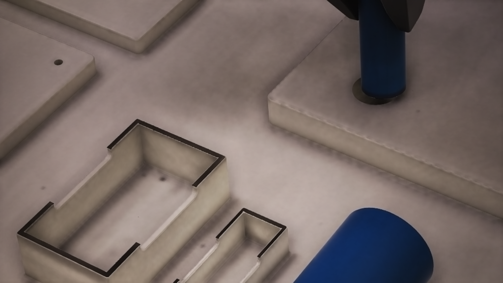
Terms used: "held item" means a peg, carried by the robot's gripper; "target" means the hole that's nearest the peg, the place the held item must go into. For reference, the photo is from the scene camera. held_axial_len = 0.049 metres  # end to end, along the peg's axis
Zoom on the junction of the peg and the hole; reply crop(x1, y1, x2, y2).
crop(310, 0, 480, 170)
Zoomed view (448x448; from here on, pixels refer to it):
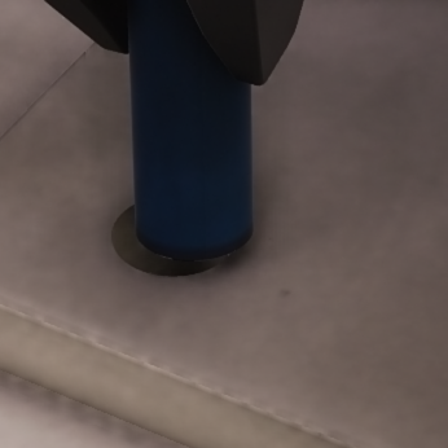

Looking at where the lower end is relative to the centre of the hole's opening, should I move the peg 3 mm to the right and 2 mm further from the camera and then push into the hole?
Not yet. That move goes the wrong way. Swing the peg's top 8° nearer to the camera, pivoting on its lower end. Shift the peg 3 mm to the left and 2 mm further from the camera. Then slide it straight in.

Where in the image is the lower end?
(194, 231)

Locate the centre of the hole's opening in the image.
(174, 234)

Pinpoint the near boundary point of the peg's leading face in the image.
(194, 263)

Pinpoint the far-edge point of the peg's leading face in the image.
(194, 199)

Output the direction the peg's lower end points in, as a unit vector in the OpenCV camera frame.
[0.07, 0.82, 0.56]

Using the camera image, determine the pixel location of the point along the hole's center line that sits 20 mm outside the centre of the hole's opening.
(172, 120)

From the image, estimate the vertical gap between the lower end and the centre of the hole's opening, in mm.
2

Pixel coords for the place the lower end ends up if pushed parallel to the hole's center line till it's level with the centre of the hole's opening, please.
(194, 242)

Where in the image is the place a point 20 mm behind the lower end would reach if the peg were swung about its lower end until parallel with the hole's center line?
(193, 116)
